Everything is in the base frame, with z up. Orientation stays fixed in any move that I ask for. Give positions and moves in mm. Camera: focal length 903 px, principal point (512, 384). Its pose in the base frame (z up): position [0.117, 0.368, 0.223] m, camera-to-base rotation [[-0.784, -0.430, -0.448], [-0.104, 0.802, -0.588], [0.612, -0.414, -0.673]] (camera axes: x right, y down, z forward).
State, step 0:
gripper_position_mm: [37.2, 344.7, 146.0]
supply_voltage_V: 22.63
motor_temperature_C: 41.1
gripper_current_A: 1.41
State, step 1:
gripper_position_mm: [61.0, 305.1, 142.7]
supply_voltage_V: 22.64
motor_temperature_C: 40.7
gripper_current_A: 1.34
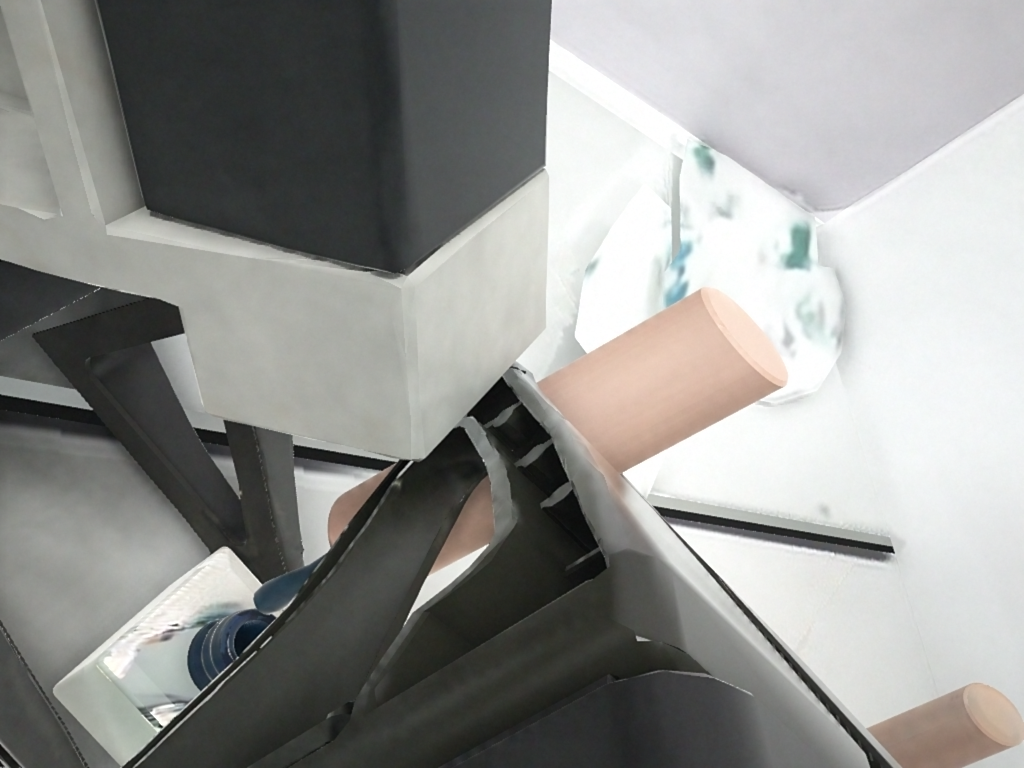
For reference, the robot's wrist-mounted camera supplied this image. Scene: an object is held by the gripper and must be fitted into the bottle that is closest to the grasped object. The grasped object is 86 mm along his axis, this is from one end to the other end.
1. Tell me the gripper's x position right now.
61.0 mm
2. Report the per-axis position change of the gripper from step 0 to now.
[23.8, -39.6, -3.3]
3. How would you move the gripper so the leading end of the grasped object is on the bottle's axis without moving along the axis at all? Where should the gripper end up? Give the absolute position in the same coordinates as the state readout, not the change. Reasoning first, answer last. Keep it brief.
Now at [61.0, 305.1, 142.7]
Move by [-5.0, 2.3, 0.0]
x: 61.0 - 5.0 = 56.0
y: 305.1 + 2.3 = 307.4
z: 142.7 + 0.0 = 142.7
=> [56.0, 307.4, 142.7]
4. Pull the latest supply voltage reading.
22.64 V
